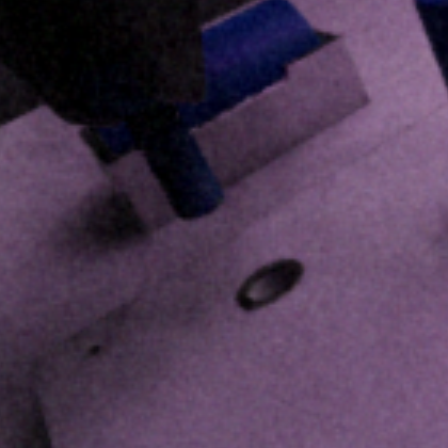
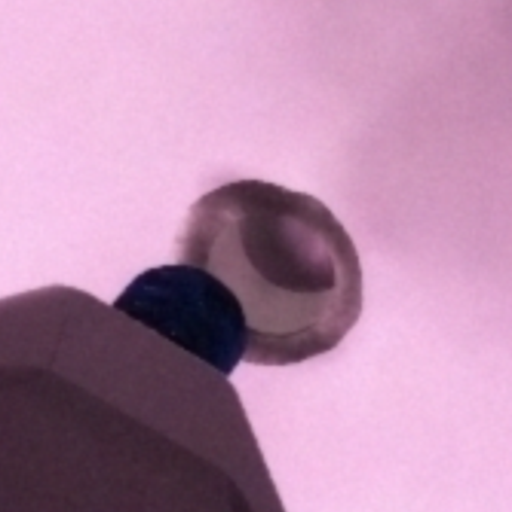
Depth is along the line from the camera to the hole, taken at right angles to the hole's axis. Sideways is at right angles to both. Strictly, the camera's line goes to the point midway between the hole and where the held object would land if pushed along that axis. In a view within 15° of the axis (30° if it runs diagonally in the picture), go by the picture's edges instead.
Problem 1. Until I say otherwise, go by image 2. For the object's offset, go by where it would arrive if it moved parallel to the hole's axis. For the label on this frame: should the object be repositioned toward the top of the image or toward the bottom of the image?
Bottom

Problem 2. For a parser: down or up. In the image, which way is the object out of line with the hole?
up

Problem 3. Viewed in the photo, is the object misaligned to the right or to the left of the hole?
Left
